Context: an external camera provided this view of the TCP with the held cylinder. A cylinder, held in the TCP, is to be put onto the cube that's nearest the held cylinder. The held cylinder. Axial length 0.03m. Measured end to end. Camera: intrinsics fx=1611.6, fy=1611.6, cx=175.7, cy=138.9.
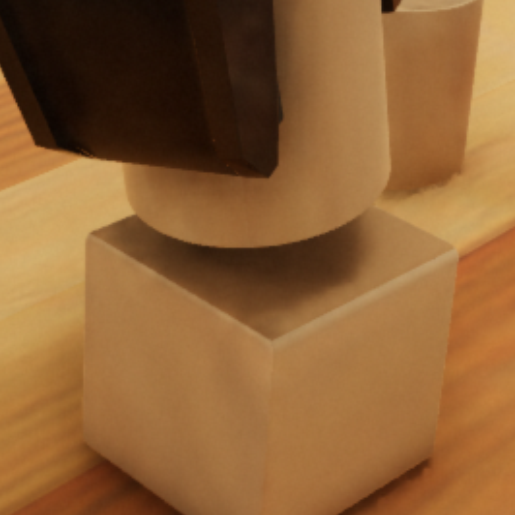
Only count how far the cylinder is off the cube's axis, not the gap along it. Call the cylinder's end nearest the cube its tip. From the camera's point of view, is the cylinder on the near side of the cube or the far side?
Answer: The far side.

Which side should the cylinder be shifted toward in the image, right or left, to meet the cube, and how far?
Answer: Right, 2 mm

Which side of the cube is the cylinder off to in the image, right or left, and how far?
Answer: Left, 2 mm

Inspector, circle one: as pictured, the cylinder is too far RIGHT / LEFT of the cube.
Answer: Left

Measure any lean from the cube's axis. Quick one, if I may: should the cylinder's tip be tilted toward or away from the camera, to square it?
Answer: Toward

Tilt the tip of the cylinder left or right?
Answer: Left

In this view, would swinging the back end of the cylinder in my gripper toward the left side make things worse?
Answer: Yes
